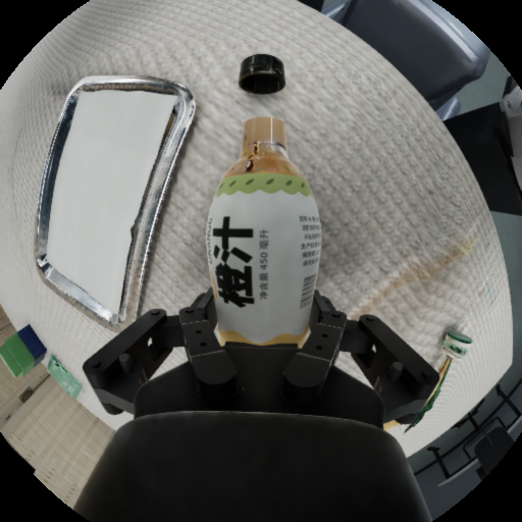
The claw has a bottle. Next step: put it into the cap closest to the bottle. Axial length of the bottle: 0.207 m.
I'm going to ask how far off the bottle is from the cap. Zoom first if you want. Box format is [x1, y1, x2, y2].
[140, 0, 420, 280]
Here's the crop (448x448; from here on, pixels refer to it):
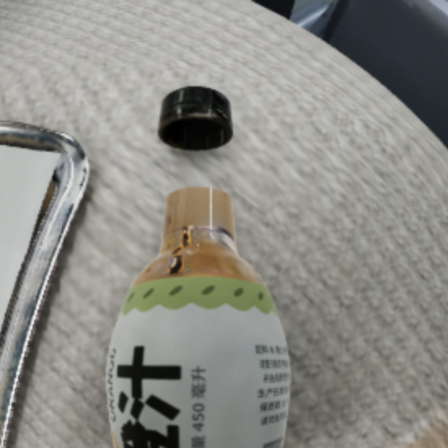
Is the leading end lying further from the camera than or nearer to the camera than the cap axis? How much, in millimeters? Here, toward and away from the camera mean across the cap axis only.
Nearer, 2.1 mm
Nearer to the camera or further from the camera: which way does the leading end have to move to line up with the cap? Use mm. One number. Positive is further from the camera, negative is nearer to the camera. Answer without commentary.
+2.1
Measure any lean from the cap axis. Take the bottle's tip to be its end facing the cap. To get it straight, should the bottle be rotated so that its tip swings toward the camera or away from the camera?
Toward the camera
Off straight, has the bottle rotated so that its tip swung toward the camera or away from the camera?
Away from the camera
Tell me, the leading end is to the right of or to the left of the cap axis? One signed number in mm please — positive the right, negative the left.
+1.7
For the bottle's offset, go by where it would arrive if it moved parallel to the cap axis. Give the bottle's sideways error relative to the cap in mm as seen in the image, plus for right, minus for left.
+1.7 mm
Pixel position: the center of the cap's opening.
(195, 135)
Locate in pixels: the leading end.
(198, 200)
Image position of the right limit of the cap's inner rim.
(229, 136)
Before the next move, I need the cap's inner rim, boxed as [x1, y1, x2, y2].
[161, 118, 229, 149]
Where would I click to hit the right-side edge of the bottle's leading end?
(231, 201)
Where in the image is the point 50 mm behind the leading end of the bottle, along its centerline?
(198, 321)
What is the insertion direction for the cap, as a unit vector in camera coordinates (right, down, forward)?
[0.01, -0.96, -0.27]
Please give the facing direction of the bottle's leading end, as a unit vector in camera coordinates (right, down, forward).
[0.00, -0.98, -0.19]
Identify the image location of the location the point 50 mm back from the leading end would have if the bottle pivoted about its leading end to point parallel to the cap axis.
(196, 322)
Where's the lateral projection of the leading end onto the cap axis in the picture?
(194, 202)
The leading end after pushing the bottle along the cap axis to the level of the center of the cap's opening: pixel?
(199, 132)
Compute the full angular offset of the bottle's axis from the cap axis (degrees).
4 degrees
